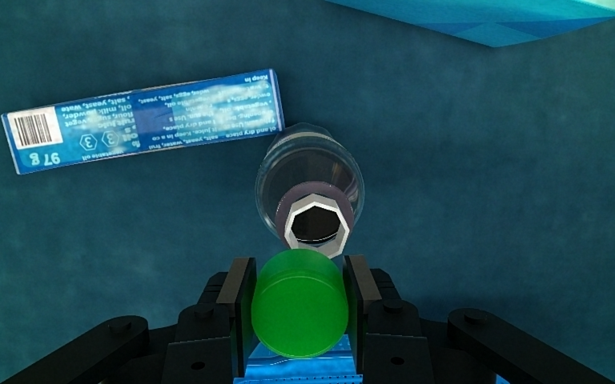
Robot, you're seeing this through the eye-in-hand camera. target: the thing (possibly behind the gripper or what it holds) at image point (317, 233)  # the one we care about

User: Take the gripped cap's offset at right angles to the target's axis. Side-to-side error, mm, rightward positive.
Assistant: -8 mm

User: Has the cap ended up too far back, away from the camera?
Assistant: Yes

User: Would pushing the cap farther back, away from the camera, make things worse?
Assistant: Yes

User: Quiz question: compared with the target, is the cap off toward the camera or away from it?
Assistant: Away from it

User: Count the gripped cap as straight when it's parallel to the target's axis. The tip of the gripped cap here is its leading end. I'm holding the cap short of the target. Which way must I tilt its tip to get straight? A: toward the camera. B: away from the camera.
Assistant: B

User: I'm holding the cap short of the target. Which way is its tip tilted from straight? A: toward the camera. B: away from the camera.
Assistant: A

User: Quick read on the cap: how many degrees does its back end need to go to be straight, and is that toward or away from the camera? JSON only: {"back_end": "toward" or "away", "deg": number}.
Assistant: {"back_end": "toward", "deg": 2}
